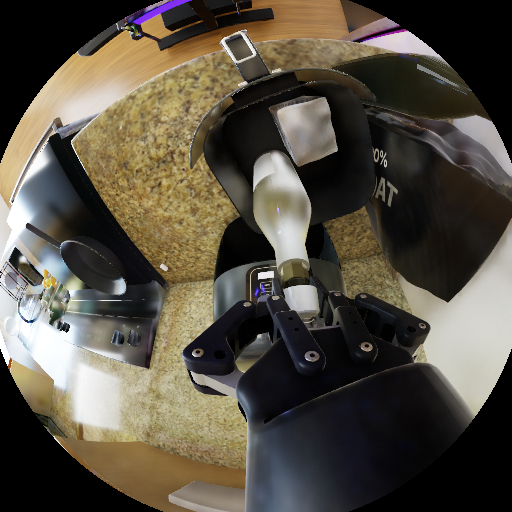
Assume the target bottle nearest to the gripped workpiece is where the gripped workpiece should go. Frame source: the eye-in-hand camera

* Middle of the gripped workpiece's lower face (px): (298, 292)
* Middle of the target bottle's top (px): (296, 284)
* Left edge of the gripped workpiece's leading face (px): (279, 294)
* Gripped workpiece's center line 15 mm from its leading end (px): (300, 309)
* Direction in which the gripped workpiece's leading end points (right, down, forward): [-0.03, -0.86, 0.51]
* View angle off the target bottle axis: 58°
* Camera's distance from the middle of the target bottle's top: 16.7 cm
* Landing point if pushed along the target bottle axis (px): (296, 279)
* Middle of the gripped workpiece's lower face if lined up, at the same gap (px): (298, 296)
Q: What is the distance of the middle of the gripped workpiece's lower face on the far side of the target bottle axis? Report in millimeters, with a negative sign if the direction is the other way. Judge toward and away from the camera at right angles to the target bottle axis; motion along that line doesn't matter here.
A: -7.3
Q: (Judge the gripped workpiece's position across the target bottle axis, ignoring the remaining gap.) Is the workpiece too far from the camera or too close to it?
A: Too close to the camera, by 7.3 mm.
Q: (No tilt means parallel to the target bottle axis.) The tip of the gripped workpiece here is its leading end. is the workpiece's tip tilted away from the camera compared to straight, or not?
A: no
